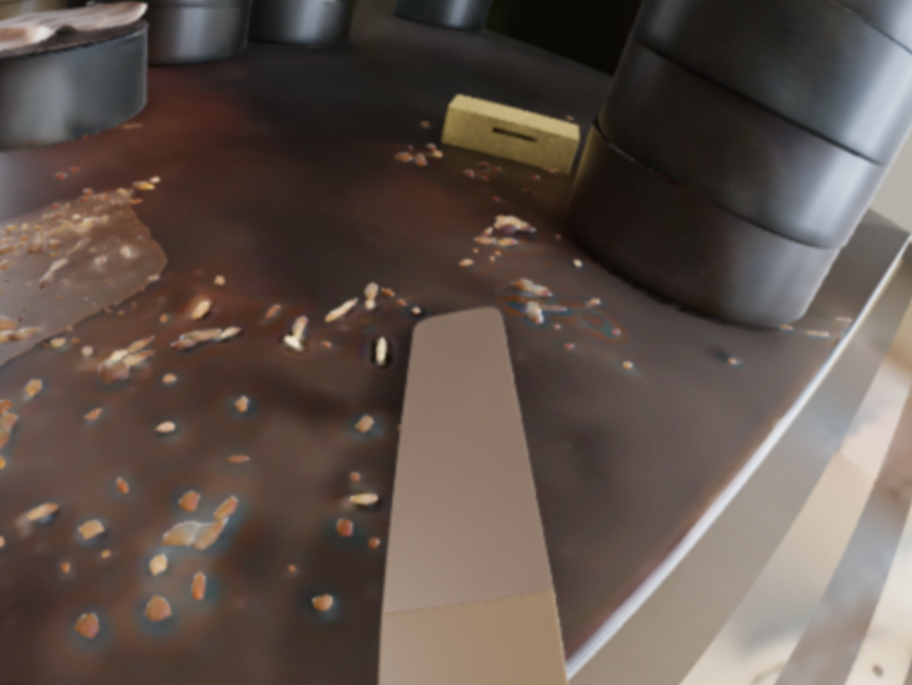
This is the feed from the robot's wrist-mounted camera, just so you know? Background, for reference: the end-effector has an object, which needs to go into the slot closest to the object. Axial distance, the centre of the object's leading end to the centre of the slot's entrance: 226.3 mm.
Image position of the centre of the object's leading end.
(457, 313)
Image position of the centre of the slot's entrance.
(515, 134)
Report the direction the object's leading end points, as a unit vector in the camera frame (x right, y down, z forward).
[-0.09, -0.49, 0.87]
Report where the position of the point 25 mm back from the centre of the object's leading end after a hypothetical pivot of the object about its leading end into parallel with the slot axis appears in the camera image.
(444, 359)
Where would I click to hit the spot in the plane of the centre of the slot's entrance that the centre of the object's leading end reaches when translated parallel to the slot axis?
(512, 130)
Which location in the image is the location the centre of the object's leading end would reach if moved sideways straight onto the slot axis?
(463, 321)
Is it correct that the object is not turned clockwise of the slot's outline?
Yes
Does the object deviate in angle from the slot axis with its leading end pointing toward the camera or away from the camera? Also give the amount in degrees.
Away, 9.2°
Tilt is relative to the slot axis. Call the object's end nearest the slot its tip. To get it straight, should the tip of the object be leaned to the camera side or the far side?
Lean it 9.2° to the camera side.
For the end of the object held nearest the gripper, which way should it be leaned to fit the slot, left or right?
left
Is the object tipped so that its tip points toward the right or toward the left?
Its tip points toward the left.
